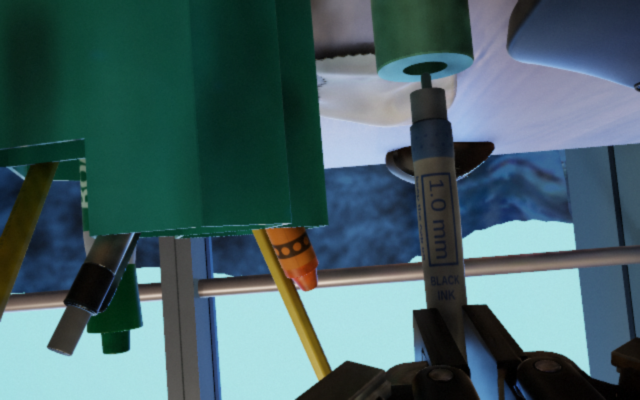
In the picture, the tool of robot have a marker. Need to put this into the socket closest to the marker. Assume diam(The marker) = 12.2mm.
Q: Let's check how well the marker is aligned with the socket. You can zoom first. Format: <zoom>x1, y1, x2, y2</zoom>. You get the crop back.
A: <zoom>310, 10, 520, 220</zoom>
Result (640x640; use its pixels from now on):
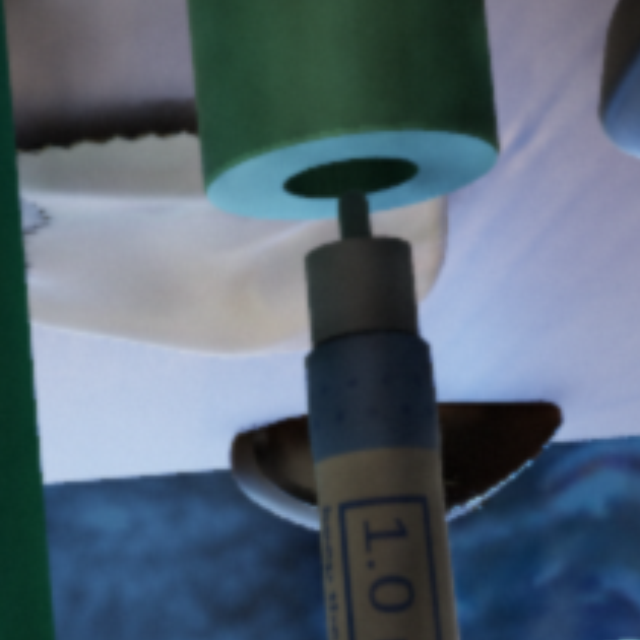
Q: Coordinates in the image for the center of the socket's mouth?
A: (350, 178)
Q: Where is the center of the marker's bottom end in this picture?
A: (351, 190)
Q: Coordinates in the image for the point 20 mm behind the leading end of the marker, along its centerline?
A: (369, 388)
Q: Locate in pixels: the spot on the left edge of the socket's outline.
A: (282, 187)
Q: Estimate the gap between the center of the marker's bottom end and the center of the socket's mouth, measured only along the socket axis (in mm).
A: 2
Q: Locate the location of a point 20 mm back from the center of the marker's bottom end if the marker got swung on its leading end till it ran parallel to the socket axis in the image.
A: (371, 391)
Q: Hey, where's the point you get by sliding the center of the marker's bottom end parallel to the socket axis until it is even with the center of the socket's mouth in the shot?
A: (349, 169)
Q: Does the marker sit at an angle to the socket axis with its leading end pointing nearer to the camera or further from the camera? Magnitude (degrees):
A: 3.7° further
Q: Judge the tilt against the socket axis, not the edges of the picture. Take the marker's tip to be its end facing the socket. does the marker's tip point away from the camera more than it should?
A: yes
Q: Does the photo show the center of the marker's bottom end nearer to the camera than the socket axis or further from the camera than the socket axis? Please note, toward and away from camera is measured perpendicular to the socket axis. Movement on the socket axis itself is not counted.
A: Nearer
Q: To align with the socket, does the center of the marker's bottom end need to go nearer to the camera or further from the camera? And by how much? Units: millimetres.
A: 3 mm further
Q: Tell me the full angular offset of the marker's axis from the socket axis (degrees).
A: 3.7
